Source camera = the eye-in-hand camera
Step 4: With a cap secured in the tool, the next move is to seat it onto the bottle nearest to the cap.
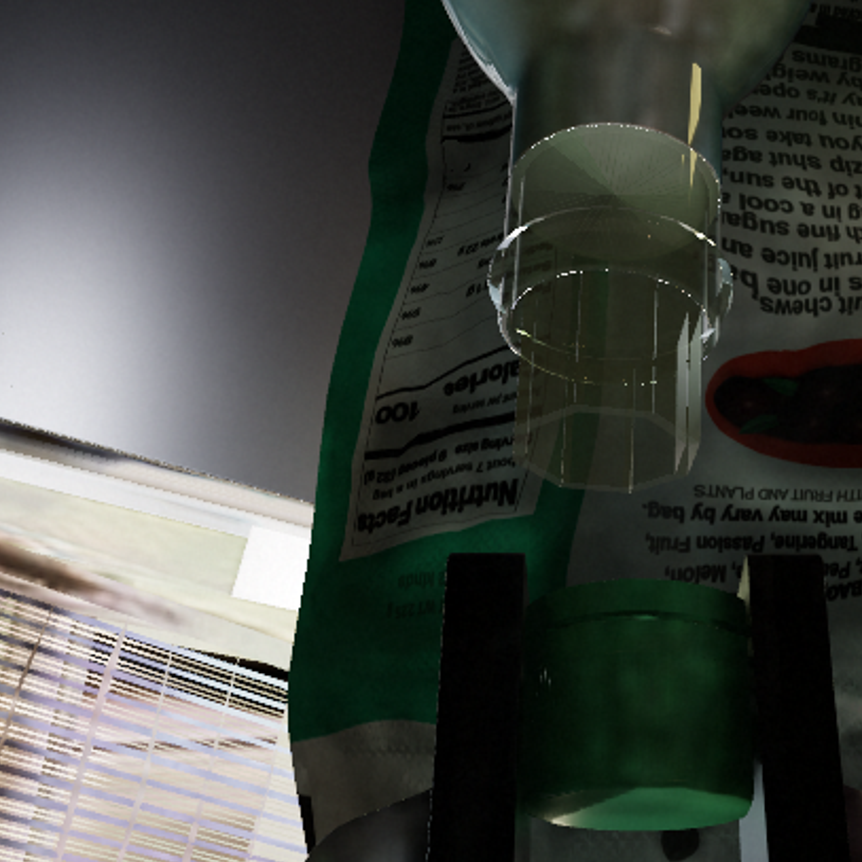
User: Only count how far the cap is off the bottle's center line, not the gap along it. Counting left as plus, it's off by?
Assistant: -4.3 mm

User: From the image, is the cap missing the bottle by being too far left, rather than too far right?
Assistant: No

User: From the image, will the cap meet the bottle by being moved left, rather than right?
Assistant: Yes

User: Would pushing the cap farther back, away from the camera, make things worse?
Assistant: Yes

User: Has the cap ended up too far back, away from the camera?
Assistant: Yes

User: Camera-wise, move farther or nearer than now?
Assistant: Nearer

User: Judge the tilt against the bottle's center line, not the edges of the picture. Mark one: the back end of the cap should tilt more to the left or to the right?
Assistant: left

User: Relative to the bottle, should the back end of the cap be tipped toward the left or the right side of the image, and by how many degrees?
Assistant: Toward the left side, 2 degrees
